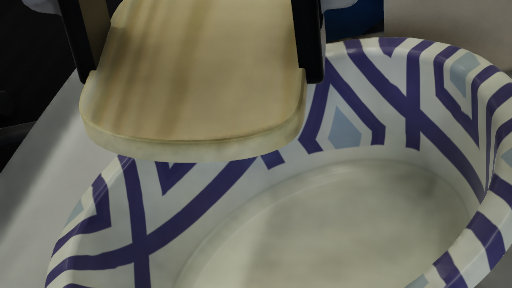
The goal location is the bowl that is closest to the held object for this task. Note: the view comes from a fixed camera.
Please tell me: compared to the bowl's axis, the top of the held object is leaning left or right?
right

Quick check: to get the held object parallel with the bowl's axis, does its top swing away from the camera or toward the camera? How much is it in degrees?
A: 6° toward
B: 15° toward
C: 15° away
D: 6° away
C

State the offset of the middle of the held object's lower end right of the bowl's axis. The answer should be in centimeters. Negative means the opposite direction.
-0.39

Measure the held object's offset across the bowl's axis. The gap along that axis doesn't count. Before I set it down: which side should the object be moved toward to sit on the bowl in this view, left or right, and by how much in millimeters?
Right, 3.9 millimeters

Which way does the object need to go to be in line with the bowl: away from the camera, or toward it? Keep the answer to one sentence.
It needs to go toward the camera.
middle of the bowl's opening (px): (273, 187)
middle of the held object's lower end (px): (202, 81)
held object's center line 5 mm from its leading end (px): (200, 69)
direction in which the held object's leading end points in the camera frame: [0.10, 0.71, 0.70]
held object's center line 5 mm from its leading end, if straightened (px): (195, 68)
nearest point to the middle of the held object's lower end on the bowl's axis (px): (241, 125)
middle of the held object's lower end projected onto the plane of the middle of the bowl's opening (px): (233, 140)
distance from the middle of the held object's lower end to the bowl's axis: 3.47 cm
